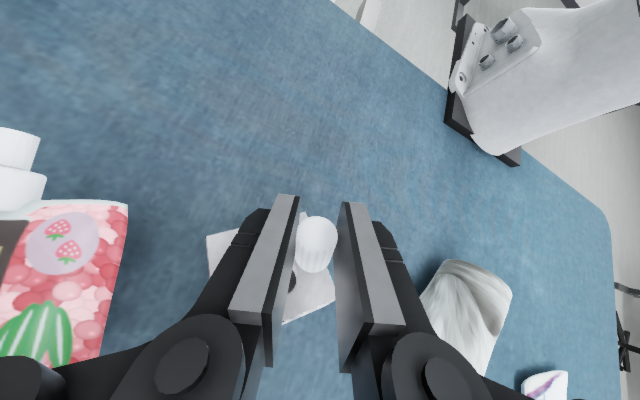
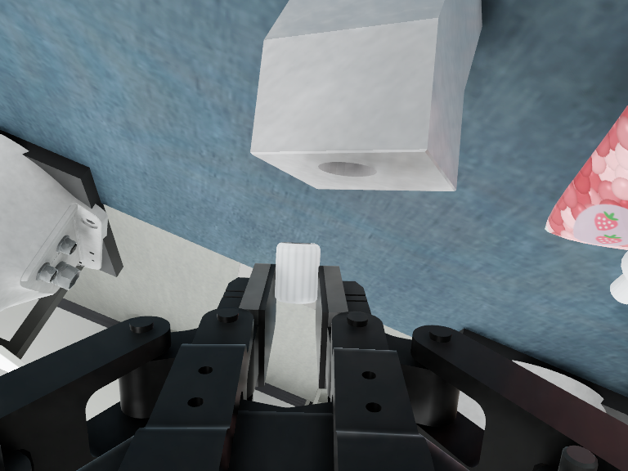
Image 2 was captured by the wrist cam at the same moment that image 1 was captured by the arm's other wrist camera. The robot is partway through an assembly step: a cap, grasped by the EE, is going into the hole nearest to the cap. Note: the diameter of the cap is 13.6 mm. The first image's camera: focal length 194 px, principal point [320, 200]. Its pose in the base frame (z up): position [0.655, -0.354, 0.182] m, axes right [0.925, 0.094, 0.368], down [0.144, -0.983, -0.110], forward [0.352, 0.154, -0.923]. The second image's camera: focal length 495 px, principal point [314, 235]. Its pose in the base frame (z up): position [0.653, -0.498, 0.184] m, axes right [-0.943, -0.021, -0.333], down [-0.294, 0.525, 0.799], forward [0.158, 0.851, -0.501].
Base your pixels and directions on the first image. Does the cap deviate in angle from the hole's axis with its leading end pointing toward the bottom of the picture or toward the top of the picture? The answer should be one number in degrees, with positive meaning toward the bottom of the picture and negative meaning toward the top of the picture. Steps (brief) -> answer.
Leading end at [312, 256]
10 mm back along its center line: [315, 244]
If it were straight, that would be at [316, 247]
The difference has a component of 3.0 px toward the top of the picture
At about 2.76 px/mm, that's 3.0 / 2.76 = 1.1 mm
Its tail end leans asin(1.1 / 10) = 6° that way, so its leading end points toward the bottom of the picture
Final answer: 6

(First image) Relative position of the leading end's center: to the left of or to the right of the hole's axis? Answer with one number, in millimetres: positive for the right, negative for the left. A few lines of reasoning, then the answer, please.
Leading end at [312, 256], hole at [278, 276]
Gap along the axis ≈ 24.3 mm
Pushed straight in, it lands at [305, 272]
Its miss has a component of 27.0 px to the right
Scale that way ≈ 2.09 px/mm
Offset = 27.0 / 2.09 = 12.9 mm
Final answer: 12.9

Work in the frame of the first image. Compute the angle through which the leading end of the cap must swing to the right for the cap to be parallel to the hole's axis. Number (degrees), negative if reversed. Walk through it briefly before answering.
Leading end at [312, 256]
10 mm back along its center line: [315, 244]
If it were straight, that would be at [316, 247]
The difference has a component of 1.6 px to the left
At about 2.85 px/mm, that's 1.6 / 2.85 = 0.6 mm
Its tail end leans asin(0.6 / 10) = 3° that way, so its leading end points to the right
Final answer: -3

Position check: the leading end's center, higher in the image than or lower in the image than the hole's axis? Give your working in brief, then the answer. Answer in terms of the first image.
Leading end at [312, 256], hole at [278, 276]
Gap along the axis ≈ 24.3 mm
Pushed straight in, it lands at [305, 272]
Its miss has a component of 4.9 px toward the top of the picture
Scale that way ≈ 2.17 px/mm
Offset = 4.9 / 2.17 = 2.3 mm
Final answer: Higher
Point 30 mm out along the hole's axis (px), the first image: [277, 255]
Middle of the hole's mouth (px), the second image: [347, 169]
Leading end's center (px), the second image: [298, 243]
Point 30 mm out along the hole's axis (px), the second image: [337, 265]
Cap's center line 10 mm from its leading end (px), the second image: [297, 274]
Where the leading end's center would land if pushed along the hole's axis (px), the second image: [306, 167]
